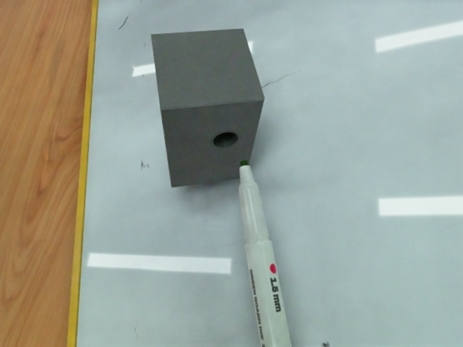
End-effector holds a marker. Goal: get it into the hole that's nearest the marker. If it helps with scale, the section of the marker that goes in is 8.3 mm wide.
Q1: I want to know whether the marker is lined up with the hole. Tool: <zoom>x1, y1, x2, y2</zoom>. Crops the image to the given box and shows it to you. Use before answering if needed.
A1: <zoom>120, 110, 290, 280</zoom>
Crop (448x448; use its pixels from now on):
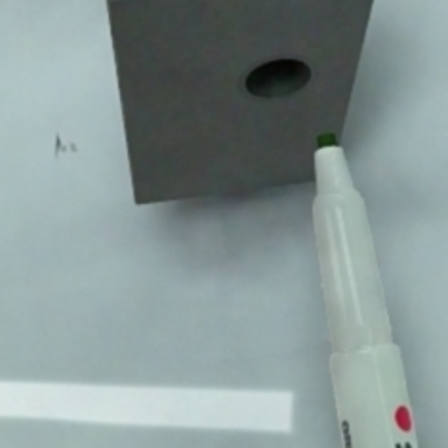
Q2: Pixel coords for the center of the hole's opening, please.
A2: (278,79)
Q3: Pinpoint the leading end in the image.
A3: (325,137)
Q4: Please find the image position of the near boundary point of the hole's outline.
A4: (273,60)
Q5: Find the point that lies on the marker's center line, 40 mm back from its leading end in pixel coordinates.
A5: (373,406)
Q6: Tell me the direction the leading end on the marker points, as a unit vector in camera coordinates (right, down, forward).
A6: [-0.15, -0.92, 0.35]
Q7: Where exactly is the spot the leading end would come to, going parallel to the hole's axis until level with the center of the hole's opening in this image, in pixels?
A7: (308,64)
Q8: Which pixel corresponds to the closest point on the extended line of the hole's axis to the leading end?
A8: (294,151)
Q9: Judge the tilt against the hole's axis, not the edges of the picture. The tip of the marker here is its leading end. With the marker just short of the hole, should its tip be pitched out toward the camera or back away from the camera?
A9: Back away from the camera
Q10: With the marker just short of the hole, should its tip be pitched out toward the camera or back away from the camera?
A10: Back away from the camera
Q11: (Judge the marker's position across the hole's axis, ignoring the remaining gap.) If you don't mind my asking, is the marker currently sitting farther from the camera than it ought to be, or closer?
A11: closer
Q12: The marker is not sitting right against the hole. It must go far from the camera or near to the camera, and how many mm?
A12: Far from the camera, by 2.1 mm.
